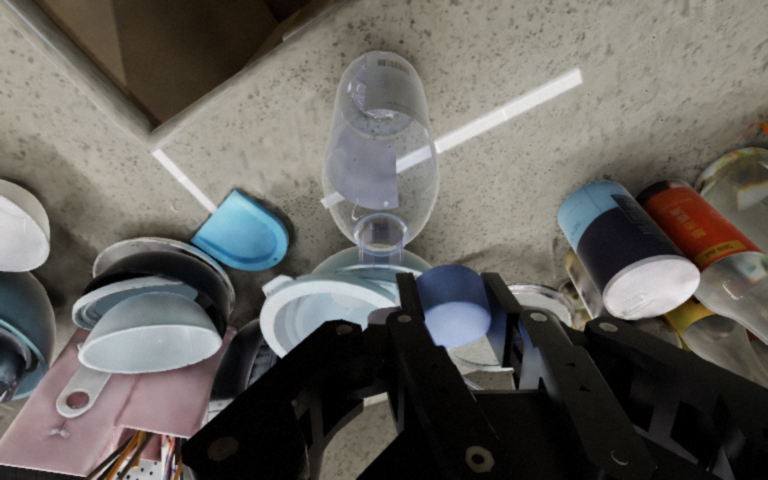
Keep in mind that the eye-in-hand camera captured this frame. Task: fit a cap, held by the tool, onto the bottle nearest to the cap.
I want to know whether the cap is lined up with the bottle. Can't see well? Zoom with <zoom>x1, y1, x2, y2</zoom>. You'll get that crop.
<zoom>340, 130, 580, 370</zoom>
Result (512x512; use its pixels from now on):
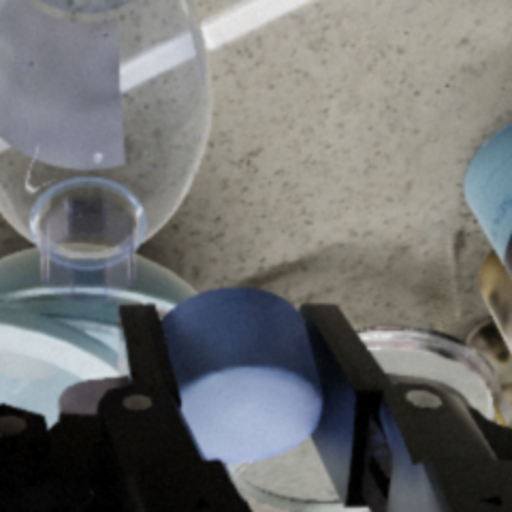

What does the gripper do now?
Move the cap 29 mm left and 15 mm away from the camera. Then slide it straight on.

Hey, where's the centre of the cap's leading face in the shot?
(228, 341)

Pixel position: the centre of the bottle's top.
(88, 269)

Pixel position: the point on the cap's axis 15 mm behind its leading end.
(239, 402)

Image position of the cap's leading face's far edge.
(228, 390)

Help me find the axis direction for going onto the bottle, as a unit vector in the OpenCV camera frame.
[-0.01, -0.64, 0.77]

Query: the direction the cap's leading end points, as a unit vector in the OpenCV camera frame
[-0.01, -0.65, 0.76]

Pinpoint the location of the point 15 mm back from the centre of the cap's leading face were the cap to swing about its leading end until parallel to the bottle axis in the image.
(239, 401)

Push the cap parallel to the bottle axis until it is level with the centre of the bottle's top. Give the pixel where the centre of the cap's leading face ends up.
(205, 212)
